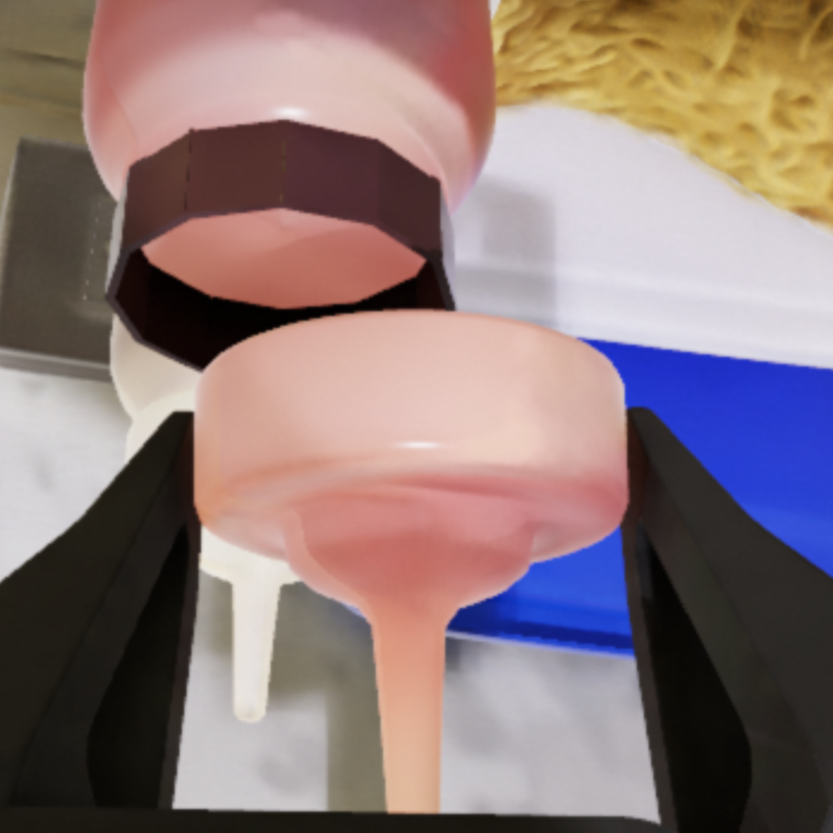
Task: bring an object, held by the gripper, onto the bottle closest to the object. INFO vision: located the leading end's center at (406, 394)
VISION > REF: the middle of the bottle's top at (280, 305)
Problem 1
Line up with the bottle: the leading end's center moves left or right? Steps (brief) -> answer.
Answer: Leading end at (406, 394), bottle at (280, 305)
Gap along the axis ≈ 21.3 mm
Pushed straight on, it lands at (404, 254)
Its miss has a component of 123.2 px right
Scale that way ≈ 7.19 px/mm
Offset = 123.2 / 7.19 = 17.1 mm
=> left
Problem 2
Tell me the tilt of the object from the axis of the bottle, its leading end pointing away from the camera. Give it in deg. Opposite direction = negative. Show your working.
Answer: Leading end at (406, 394)
30 mm back along its center line: (410, 632)
If it were straight, that would be at (409, 623)
The difference has a component of 11.6 px away from the camera
At about 2.77 px/mm, that's 11.6 / 2.77 = 4.2 mm
Its tail end leans asin(4.2 / 30) = 8° that way, so its leading end points toward the camera
=> -8
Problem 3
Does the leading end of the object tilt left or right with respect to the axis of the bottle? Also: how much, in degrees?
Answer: left, 1°
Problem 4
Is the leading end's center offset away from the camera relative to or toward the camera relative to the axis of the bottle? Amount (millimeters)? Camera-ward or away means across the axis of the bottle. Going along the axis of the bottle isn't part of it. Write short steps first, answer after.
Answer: Leading end at (406, 394), bottle at (280, 305)
Gap along the axis ≈ 21.3 mm
Pushed straight on, it lands at (404, 254)
Its miss has a component of 53.0 px toward the camera
Scale that way ≈ 3.85 px/mm
Offset = 53.0 / 3.85 = 13.8 mm
=> toward, 13.8 mm
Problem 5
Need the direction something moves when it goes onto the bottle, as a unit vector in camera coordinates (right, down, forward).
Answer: [0.03, -0.86, 0.51]
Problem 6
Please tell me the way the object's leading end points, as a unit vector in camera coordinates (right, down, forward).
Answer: [0.02, -0.92, 0.38]
